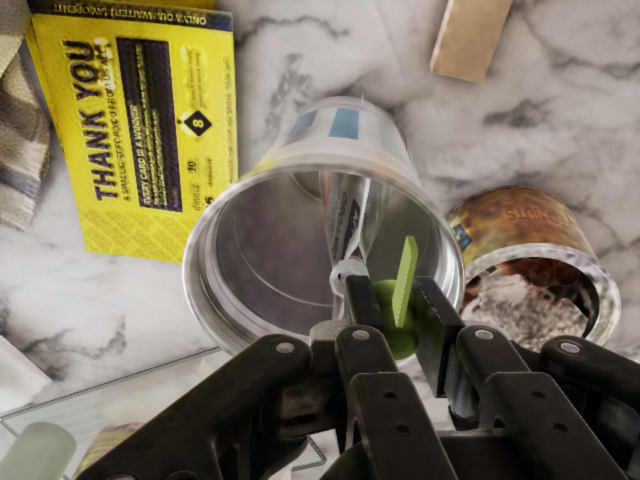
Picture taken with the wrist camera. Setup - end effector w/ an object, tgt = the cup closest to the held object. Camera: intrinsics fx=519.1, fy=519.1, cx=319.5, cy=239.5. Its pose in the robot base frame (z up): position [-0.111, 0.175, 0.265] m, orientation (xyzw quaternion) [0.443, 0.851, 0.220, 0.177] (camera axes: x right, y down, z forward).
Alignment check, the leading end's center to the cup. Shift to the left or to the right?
Left
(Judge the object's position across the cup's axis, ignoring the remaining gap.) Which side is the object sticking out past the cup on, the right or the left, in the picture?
right
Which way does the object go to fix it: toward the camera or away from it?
Away from the camera, 6.6 mm.
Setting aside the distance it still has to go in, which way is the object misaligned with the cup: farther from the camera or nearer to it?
Nearer
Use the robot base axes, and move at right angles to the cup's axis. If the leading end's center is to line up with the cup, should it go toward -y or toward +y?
-y
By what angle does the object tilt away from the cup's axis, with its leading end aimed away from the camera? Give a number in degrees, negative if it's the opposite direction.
0
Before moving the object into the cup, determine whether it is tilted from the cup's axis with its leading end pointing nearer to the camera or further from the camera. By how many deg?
0 degrees
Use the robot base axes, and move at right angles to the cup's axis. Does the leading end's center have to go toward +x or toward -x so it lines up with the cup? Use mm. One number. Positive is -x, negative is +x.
-17.7
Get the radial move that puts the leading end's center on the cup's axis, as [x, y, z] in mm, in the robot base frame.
[17.7, -16.5, 0.0]
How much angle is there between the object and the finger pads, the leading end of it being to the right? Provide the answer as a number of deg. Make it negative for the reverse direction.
2
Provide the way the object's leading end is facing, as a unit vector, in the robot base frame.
[0.05, -0.10, -0.99]
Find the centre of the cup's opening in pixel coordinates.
(318, 291)
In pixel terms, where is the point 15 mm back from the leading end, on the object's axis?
(393, 330)
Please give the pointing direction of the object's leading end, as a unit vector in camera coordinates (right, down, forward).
[0.00, -0.54, 0.84]
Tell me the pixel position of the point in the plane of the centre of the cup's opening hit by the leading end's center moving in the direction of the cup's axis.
(388, 282)
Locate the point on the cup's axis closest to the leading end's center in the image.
(316, 307)
